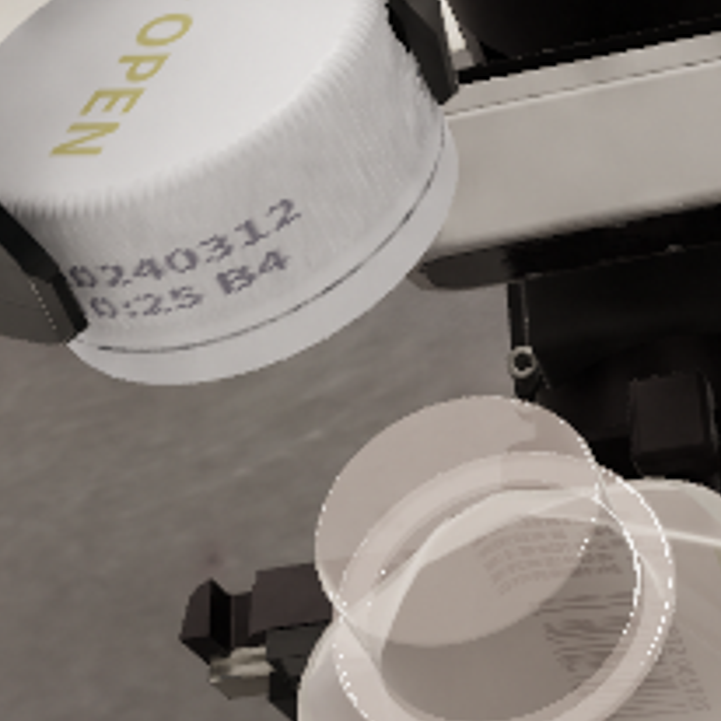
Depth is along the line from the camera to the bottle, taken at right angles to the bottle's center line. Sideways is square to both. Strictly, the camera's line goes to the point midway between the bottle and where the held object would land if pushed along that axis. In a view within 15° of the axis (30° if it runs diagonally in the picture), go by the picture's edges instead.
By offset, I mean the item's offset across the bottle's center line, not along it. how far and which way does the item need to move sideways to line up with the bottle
2.9 mm right
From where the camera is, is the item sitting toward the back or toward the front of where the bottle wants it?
back
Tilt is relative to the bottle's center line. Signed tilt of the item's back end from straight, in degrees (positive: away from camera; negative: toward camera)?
+6°
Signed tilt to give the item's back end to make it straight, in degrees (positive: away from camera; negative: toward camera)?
-6°
